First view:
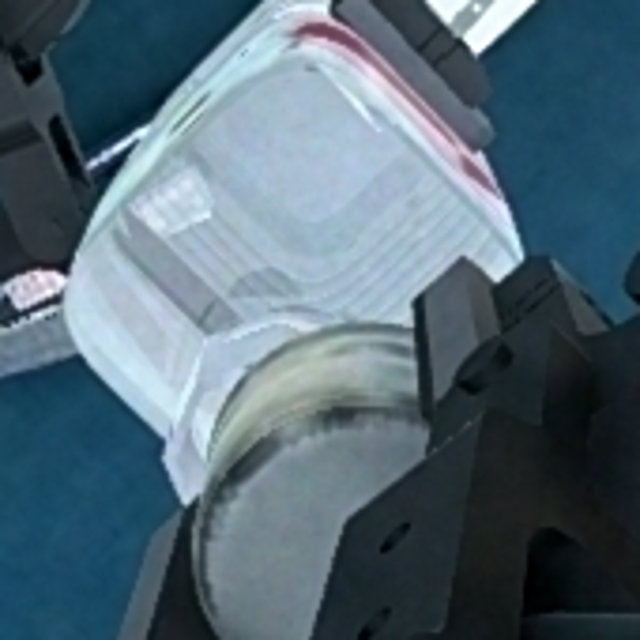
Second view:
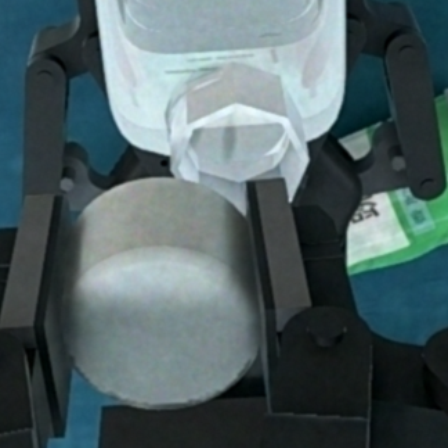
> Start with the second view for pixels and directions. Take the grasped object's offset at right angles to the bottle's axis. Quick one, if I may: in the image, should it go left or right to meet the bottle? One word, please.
right
